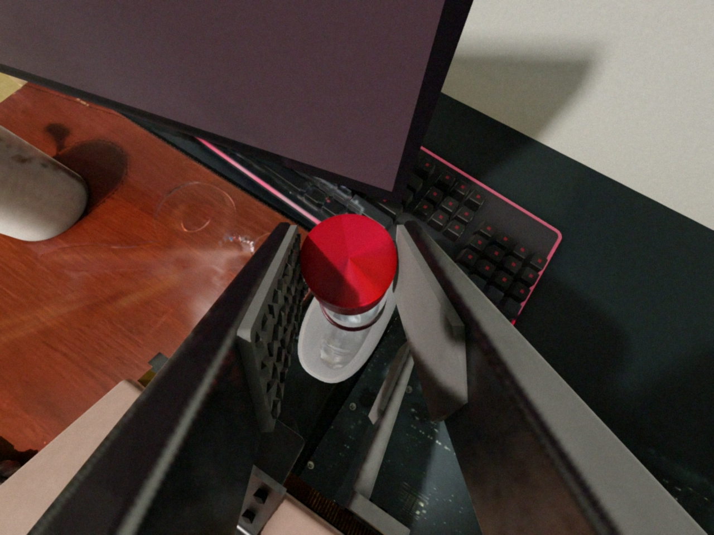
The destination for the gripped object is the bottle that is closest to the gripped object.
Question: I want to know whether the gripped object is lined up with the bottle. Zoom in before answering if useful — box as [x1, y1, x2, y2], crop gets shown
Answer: [270, 180, 420, 330]
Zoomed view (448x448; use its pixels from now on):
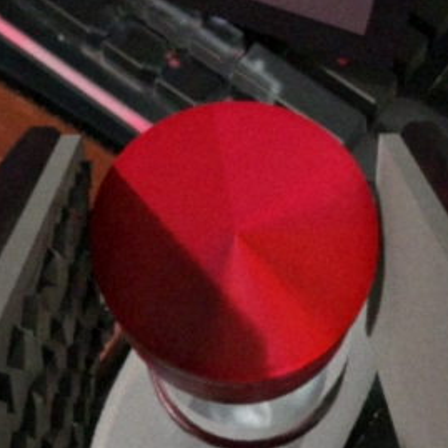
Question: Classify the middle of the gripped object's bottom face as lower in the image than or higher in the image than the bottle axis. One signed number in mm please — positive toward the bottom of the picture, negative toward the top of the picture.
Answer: -5.2
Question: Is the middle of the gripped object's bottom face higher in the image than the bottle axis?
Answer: yes
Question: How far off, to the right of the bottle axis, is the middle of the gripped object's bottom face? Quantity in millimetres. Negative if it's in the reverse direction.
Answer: -1.6
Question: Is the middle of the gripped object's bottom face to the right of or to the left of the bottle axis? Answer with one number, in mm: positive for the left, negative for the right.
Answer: +1.6
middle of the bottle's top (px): (249, 324)
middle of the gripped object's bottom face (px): (236, 278)
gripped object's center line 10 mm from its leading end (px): (236, 254)
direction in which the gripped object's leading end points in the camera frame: [-0.03, 0.27, 0.96]
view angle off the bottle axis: 12°
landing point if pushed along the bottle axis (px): (236, 283)
